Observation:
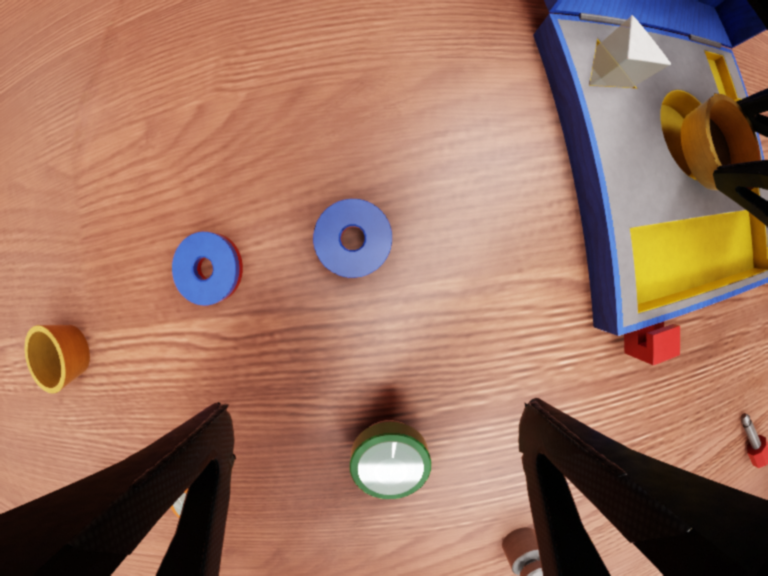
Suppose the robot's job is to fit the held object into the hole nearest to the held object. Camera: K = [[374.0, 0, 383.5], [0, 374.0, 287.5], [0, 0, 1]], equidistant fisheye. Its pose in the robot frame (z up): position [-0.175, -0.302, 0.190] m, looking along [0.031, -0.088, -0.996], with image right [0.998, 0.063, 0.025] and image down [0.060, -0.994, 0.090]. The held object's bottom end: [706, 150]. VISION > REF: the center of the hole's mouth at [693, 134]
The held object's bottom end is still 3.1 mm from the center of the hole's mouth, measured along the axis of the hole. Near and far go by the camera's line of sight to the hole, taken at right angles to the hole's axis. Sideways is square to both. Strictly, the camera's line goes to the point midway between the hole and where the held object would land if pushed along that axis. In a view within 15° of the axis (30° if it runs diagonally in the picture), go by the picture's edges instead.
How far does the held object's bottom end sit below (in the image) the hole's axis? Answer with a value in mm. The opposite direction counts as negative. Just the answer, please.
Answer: 11.8
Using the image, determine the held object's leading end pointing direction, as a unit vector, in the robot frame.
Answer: [0.02, -0.01, -1.00]
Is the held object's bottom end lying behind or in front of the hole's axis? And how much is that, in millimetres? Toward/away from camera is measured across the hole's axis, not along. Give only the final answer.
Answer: behind, 4.4 mm
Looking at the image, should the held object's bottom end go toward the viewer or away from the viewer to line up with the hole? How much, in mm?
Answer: toward, 4.4 mm
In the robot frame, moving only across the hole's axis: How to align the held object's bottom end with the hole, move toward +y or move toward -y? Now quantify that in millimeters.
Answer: +y, 9.0 mm
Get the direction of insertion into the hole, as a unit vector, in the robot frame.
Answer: [0.00, 0.00, -1.00]
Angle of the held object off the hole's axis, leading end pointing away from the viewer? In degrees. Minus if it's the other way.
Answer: 0.9
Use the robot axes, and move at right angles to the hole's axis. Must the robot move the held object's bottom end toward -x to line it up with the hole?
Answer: yes
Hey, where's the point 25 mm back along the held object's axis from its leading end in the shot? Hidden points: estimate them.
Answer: [734, 142]
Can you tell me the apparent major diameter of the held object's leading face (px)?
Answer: 82 px
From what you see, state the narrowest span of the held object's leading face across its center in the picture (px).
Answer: 43 px
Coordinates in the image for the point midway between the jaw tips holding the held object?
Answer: [726, 144]
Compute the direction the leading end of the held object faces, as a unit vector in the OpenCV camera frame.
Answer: [0.00, -0.08, 1.00]
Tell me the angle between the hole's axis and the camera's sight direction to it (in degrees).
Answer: 52.1°
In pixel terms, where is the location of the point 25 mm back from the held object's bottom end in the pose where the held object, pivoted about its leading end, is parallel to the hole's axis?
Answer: [735, 142]
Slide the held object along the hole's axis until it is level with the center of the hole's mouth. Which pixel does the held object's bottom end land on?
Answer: [703, 151]
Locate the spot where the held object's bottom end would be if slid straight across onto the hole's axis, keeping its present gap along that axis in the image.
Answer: [696, 133]
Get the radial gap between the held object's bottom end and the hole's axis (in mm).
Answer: 12.6 mm
